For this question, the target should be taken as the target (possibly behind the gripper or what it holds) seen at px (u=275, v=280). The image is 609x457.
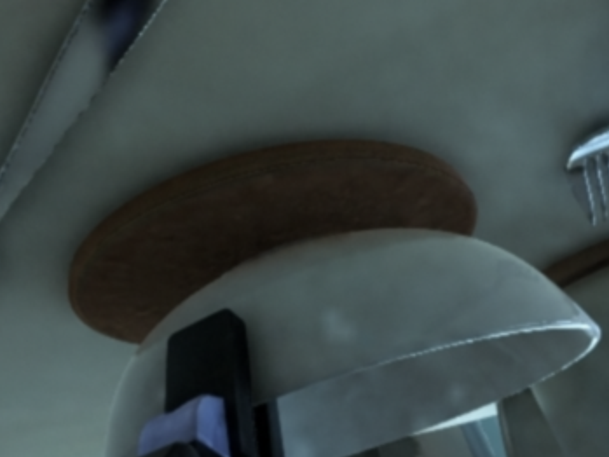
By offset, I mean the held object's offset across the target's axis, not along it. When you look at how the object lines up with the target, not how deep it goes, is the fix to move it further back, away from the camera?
Yes
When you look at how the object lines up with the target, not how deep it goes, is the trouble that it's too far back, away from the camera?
No
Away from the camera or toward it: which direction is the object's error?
Toward the camera.
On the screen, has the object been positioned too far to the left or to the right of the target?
It has been positioned too far to the right.
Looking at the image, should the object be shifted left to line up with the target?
Yes
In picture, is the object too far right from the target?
Yes
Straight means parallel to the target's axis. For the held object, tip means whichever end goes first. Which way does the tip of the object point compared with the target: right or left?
Left
